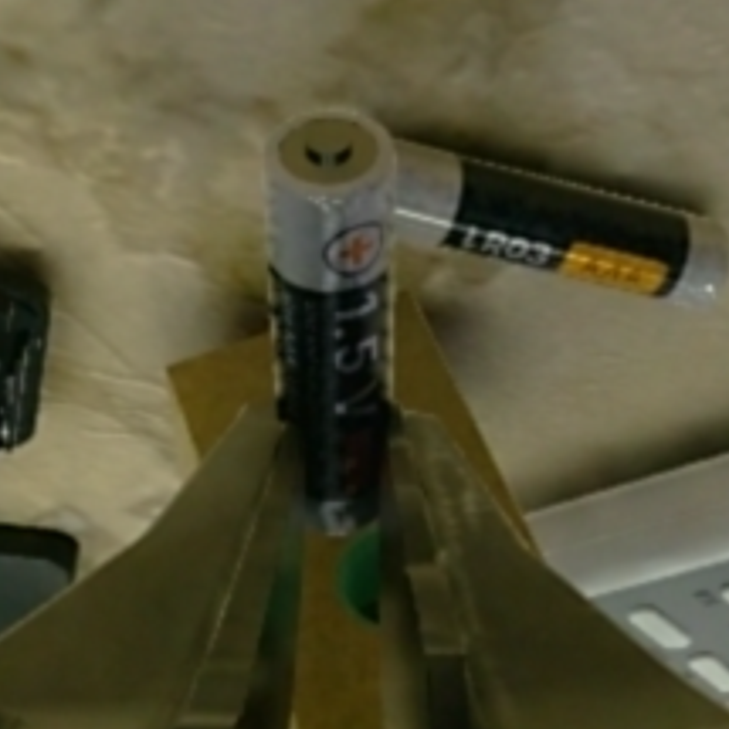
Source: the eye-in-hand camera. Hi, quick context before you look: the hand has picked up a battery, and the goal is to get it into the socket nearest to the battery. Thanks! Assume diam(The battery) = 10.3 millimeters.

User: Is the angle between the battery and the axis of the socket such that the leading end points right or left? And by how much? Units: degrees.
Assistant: 1.1 deg right
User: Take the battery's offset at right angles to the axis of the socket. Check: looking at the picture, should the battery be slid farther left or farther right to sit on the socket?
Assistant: Farther right
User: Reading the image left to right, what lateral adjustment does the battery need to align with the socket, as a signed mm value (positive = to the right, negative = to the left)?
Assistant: +6.0 mm
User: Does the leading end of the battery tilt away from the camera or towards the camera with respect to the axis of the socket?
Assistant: Towards
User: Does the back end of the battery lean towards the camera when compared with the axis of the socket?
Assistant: No
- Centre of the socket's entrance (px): [393, 576]
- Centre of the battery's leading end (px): [336, 490]
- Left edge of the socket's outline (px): [342, 575]
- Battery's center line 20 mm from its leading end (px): [333, 350]
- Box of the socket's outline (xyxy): [342, 529, 445, 626]
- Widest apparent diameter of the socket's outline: 103 px
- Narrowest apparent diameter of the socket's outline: 96 px
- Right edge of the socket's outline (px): [445, 578]
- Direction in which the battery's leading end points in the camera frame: [-0.01, 0.76, 0.65]
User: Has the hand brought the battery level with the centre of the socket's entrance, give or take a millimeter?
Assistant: No
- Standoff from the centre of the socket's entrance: 23.0 mm
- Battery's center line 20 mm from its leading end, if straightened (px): [336, 375]
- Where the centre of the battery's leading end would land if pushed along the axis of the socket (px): [336, 597]
